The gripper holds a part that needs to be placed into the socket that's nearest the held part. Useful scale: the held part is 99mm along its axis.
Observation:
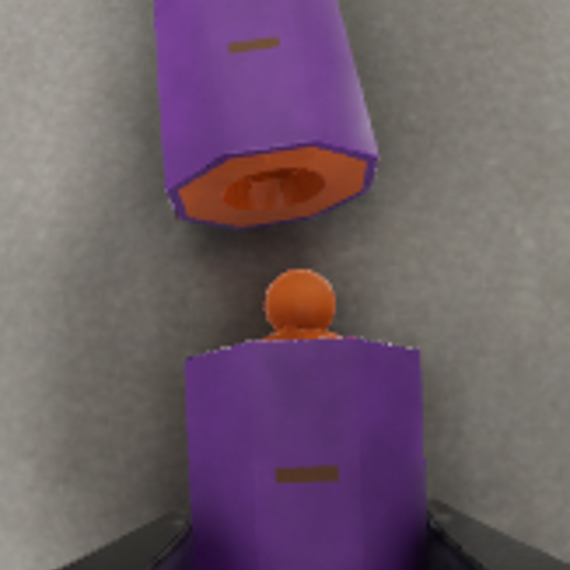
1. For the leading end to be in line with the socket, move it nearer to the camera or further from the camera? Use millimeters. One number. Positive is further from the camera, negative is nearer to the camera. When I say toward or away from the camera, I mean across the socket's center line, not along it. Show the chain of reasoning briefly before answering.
Leading end at (299, 271), socket at (274, 189)
Gap along the axis ≈ 14.6 mm
Pushed straight in, it lands at (284, 185)
Its miss has a component of 2.7 px nearer to the camera
Scale that way ≈ 2.21 px/mm
Offset = 2.7 / 2.21 = 1.2 mm
=> +1.2
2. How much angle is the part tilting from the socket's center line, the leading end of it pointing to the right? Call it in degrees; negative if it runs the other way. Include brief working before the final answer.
Leading end at (299, 271)
30 mm back along its center line: (307, 463)
If it were straight, that would be at (333, 460)
The difference has a component of 26.1 px to the left
At about 6.79 px/mm, that's 26.1 / 6.79 = 3.8 mm
Its back end leans asin(3.8 / 30) = 7° that way, so its leading end points to the right
=> +7
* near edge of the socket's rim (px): (270, 170)
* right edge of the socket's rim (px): (324, 181)
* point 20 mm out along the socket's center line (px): (294, 307)
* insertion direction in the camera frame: [-0.17, -0.90, 0.40]
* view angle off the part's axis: 72°
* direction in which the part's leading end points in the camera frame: [-0.05, -0.89, 0.45]
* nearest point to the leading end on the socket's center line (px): (288, 275)
